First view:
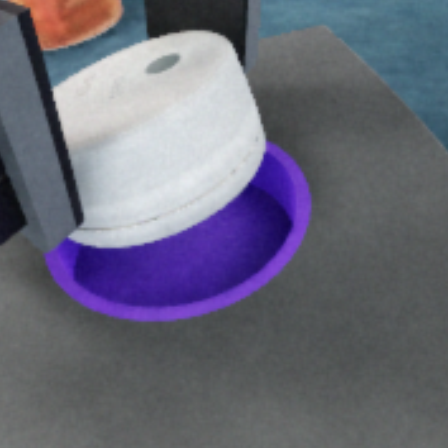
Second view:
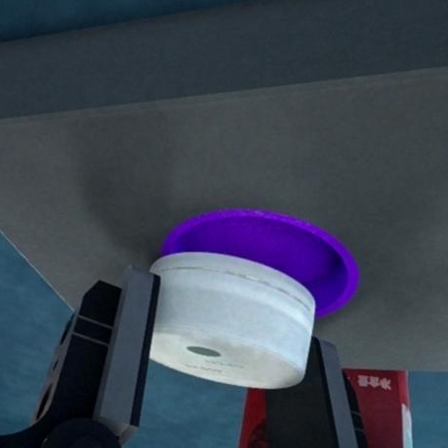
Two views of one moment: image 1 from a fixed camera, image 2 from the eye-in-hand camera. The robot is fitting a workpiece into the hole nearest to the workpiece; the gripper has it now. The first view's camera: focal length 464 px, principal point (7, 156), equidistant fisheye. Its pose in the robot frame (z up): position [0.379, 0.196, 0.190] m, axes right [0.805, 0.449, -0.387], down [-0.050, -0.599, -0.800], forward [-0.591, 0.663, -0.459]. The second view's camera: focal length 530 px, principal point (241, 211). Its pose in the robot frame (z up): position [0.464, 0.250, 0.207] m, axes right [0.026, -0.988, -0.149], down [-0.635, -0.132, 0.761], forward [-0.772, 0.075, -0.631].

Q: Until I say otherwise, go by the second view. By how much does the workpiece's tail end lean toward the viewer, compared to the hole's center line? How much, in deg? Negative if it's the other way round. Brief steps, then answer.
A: If it were straight, the workpiece would be seen about 59° from end-on
It's seen about 69° from end-on
Its tail end leans 69 - 59 = 10° away from the viewer, so its leading end points toward the viewer
=> -10

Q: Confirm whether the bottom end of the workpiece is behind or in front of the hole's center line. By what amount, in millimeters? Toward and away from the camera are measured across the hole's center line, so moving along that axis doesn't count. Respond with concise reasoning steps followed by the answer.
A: The second view: leading end at (231, 290), hole at (257, 273)
The first view: leading end at (156, 169), hole at (172, 205)
Let g be the gap along the axis, d the offset away from the second view's camera, and s the offset to the right in the second view
s ≈ -5.3 mm
In the second view it looks 5.1 mm out along the axis: 0.84 g + 0.54 d + 0.01 s = 5.1
In the first view it looks -1.2 mm across the axis (right is positive): -0.91 d - 0.42 s = -1.2
Solving: g = 3.7 mm, d = 3.8 mm
=> Behind, 3.8 mm

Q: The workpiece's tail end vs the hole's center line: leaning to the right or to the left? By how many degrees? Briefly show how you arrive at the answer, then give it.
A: Leading end at (231, 290)
10 mm back along its center line: (222, 330)
If it were straight, that would be at (224, 328)
The difference has a component of 2.0 px to the left
At about 4.34 px/mm, that's 2.0 / 4.34 = 0.5 mm
Its tail end leans asin(0.5 / 10) = 3° that way, so its leading end points to the right
=> Left, 3°
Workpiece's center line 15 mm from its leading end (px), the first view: (122, 96)
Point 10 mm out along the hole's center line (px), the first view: (160, 159)
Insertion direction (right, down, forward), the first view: [0.39, 0.80, 0.46]
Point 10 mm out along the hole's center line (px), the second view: (251, 310)
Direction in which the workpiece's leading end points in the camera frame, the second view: [0.21, -0.85, 0.49]
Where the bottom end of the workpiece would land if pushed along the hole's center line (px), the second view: (234, 277)
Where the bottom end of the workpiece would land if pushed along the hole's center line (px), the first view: (160, 185)

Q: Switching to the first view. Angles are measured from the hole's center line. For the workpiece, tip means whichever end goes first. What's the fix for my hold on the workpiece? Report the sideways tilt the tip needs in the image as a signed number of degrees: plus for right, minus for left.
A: -8°
